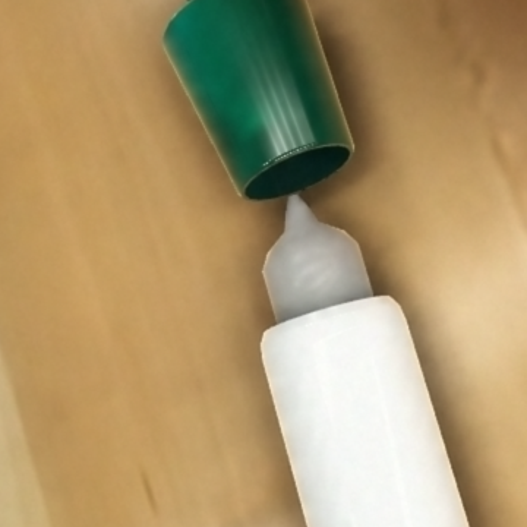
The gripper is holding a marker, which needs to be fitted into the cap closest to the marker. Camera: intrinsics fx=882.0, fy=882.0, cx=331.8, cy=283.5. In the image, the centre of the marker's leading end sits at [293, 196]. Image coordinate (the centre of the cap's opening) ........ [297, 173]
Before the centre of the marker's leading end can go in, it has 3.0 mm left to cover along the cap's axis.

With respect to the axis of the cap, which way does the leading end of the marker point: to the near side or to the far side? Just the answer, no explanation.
Near side

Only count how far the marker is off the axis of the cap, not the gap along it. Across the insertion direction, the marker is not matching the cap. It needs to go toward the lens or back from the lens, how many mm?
Back from the lens, 2.2 mm.

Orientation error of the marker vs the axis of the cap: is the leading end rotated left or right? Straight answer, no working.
Right

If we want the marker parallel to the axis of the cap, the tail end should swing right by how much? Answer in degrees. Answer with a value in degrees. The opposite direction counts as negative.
+6

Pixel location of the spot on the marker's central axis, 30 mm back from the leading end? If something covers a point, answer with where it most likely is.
[363, 440]

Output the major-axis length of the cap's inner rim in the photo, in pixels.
113 px

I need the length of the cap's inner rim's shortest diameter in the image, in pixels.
35 px

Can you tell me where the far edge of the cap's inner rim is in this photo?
[303, 188]

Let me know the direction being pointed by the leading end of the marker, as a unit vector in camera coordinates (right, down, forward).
[-0.28, -0.95, 0.14]

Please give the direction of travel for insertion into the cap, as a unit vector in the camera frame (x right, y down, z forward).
[-0.38, -0.91, 0.18]

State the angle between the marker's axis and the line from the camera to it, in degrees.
76 deg

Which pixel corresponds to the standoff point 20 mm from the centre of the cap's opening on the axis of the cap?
[360, 322]

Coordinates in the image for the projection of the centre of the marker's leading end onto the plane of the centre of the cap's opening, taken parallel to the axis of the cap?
[283, 173]

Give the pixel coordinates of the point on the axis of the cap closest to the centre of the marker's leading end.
[307, 195]
